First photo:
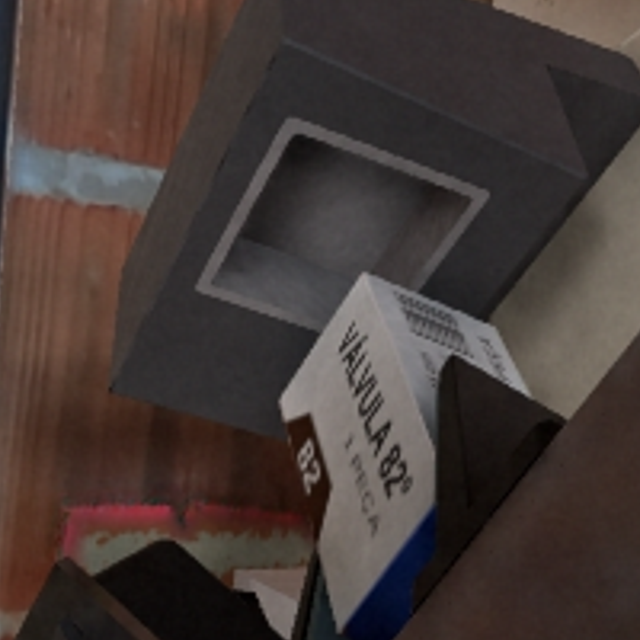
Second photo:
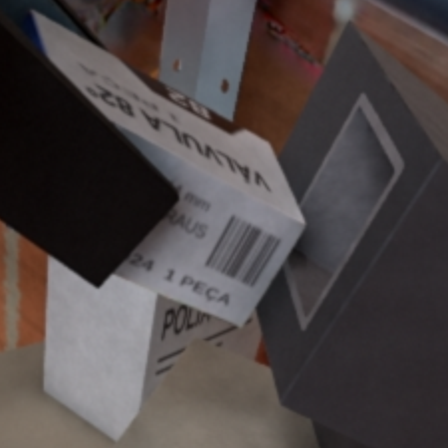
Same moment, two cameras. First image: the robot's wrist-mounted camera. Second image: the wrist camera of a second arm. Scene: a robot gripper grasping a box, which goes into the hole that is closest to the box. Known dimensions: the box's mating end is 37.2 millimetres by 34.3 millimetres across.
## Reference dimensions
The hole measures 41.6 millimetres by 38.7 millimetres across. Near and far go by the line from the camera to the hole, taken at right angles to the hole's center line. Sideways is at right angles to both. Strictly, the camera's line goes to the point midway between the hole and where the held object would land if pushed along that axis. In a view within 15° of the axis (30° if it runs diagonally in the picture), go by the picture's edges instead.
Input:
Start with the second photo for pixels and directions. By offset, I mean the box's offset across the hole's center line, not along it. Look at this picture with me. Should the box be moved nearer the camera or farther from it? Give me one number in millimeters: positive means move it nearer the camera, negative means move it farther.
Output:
+24.6 mm
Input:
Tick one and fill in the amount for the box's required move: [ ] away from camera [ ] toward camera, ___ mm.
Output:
Toward camera, 24.6 mm
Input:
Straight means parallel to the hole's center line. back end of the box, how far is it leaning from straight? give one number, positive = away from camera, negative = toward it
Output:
-13°
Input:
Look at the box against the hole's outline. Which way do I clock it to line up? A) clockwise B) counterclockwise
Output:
B
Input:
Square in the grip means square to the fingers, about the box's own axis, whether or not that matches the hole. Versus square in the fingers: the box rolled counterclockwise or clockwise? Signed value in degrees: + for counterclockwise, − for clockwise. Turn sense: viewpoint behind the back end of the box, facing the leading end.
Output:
-1
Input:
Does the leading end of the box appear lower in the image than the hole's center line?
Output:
yes
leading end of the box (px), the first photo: (386, 363)
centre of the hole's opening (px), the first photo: (338, 242)
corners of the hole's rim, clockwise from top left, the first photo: (295, 124), (473, 199), (372, 339), (209, 284)
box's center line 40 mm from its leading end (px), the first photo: (428, 477)
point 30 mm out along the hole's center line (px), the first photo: (349, 346)
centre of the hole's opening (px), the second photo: (332, 212)
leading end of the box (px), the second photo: (255, 238)
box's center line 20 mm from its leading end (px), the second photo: (198, 209)
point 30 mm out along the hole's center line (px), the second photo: (234, 147)
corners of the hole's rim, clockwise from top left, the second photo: (359, 104), (398, 172), (306, 318), (281, 243)
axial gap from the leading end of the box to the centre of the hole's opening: 7.9 mm
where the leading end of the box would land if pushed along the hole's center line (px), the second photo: (278, 252)
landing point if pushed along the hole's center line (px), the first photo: (383, 338)
